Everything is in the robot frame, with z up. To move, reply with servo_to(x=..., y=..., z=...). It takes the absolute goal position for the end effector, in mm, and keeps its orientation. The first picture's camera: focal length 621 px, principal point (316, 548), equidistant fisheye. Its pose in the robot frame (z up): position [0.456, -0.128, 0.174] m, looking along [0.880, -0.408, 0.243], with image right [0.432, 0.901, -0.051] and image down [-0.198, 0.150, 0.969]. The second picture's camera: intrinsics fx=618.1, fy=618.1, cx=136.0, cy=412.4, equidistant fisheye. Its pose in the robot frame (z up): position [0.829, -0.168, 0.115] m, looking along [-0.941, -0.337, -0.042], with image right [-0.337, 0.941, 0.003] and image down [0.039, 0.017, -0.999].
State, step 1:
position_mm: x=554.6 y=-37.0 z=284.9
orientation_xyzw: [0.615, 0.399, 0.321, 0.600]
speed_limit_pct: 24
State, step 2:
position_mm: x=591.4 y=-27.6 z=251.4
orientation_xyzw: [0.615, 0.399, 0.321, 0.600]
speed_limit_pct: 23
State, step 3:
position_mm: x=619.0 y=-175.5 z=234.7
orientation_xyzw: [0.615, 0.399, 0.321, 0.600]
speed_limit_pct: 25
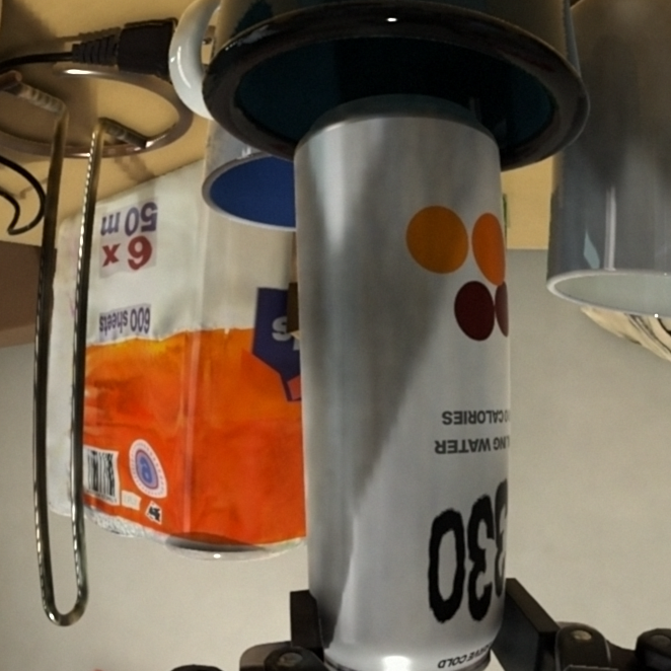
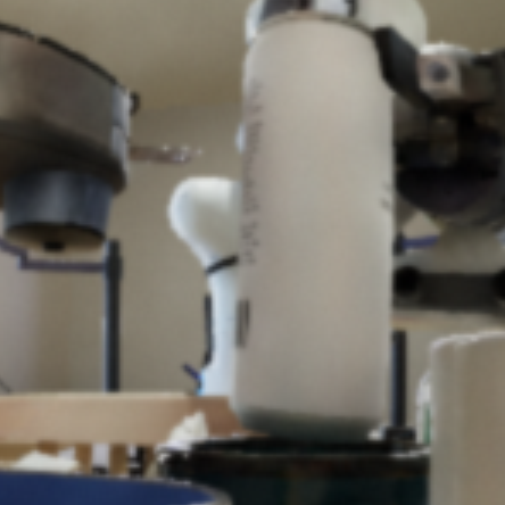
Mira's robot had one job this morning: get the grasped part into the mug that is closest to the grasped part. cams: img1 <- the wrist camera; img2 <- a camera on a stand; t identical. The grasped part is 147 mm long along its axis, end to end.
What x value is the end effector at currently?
619.0
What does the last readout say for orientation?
[0.615, 0.399, 0.321, 0.600]
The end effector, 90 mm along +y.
servo_to(x=619.0, y=-85.5, z=234.7)
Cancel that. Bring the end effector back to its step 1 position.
servo_to(x=554.6, y=-37.0, z=284.9)
